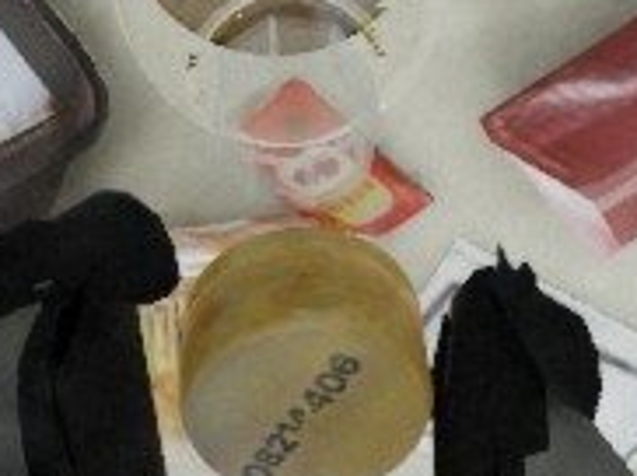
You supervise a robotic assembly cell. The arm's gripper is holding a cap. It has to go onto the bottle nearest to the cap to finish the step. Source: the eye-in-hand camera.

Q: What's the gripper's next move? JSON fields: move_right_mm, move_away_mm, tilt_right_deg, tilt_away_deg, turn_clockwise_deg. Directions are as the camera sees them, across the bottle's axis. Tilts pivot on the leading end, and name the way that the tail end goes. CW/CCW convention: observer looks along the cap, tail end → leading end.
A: {"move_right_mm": 0.3, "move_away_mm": -11.7, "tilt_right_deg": 0, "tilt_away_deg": 3, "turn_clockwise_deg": 0}
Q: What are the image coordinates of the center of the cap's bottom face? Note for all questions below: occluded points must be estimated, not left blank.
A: (302, 322)
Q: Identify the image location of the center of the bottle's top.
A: (294, 137)
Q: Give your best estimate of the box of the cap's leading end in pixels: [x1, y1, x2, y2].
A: [184, 224, 419, 407]
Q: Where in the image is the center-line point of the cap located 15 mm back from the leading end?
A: (306, 406)
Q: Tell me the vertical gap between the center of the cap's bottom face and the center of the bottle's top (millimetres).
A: 23.7 mm
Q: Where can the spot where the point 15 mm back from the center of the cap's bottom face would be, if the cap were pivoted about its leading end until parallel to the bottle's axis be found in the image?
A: (306, 412)
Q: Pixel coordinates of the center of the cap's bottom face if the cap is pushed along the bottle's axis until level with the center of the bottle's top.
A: (296, 207)
